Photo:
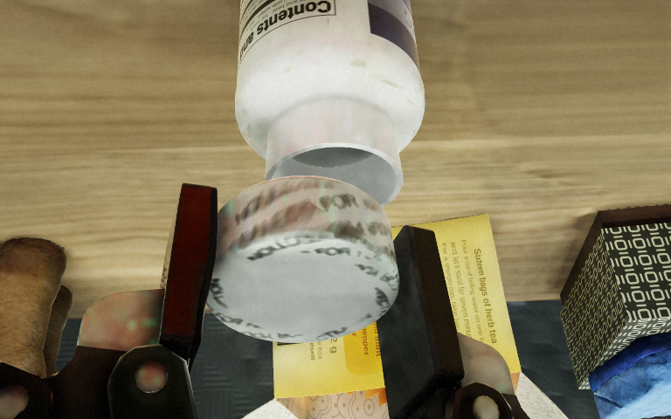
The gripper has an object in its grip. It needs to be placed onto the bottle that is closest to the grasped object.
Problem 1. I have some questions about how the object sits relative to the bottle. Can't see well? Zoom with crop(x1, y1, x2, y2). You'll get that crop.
crop(110, 79, 450, 419)
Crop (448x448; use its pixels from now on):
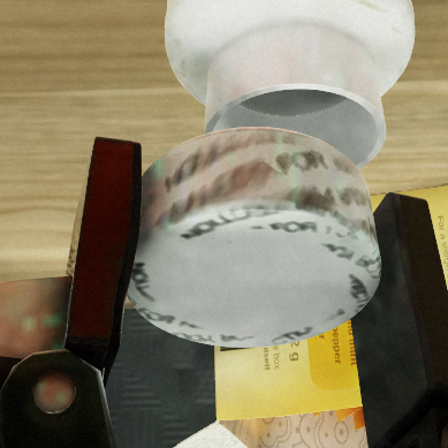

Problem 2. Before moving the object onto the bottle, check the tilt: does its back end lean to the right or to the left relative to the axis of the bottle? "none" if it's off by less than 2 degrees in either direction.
none

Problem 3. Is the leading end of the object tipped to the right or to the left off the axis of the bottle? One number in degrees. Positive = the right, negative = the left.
-0.7

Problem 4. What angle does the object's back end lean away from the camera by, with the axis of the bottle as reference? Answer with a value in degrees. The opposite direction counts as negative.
-8.7

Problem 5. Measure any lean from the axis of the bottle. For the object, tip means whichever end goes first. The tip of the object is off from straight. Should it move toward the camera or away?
toward

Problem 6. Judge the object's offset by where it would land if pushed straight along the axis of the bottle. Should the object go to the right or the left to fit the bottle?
It should go to the right.

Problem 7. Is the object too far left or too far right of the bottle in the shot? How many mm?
Left, 7 mm

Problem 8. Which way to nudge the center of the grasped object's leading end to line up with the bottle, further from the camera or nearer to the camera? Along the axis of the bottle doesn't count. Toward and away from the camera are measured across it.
nearer

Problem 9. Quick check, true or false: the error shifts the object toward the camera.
False
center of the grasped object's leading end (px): (252, 201)
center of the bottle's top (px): (295, 140)
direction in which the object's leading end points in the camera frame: [-0.06, -0.76, 0.65]
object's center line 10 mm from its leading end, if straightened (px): (253, 256)
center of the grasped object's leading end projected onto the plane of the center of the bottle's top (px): (251, 149)
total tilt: 8.7 degrees
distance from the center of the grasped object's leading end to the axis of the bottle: 8 mm
